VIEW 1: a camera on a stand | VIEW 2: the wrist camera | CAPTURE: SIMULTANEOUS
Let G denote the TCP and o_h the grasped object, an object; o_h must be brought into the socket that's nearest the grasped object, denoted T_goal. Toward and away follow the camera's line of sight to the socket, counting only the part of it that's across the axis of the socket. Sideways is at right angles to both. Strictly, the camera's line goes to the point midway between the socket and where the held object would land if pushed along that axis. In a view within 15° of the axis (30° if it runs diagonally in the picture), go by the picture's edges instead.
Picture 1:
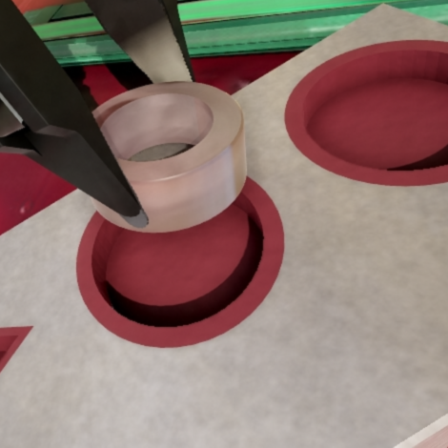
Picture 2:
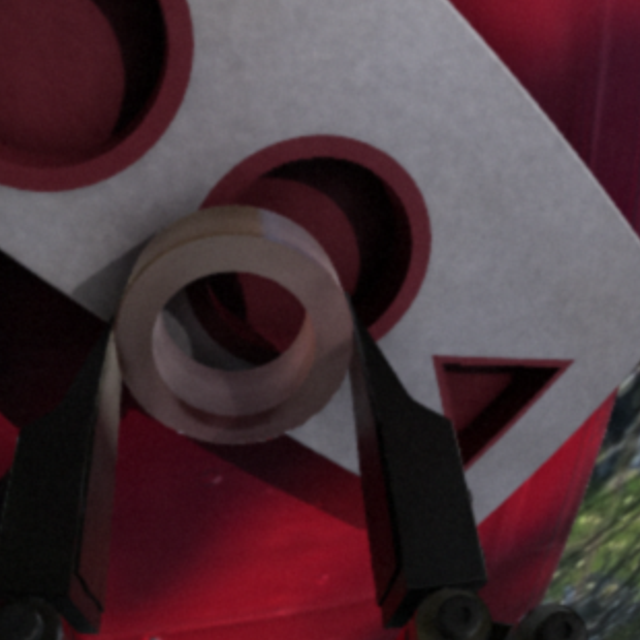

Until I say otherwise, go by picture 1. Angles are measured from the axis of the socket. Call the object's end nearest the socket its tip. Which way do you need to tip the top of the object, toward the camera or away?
toward
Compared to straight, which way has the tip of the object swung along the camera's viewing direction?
Toward the camera
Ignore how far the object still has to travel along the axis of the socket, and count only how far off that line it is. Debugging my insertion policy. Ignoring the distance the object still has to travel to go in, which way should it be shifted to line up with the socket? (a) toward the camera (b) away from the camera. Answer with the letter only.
a
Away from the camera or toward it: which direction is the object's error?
Away from the camera.
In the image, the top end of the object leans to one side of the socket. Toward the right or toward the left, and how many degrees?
Toward the right, 9.4°
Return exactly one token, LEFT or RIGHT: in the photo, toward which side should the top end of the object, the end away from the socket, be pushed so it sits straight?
LEFT
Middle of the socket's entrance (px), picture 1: [171, 241]
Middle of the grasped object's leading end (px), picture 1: [165, 175]
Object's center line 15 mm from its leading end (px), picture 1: [155, 130]
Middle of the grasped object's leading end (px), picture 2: [233, 308]
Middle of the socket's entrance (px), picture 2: [312, 261]
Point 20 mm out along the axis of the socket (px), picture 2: [343, 307]
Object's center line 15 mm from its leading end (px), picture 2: [233, 343]
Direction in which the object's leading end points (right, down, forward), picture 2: [-0.02, -0.27, 0.96]
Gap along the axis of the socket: 5 mm
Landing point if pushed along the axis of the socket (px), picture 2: [229, 297]
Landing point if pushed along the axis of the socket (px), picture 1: [170, 185]
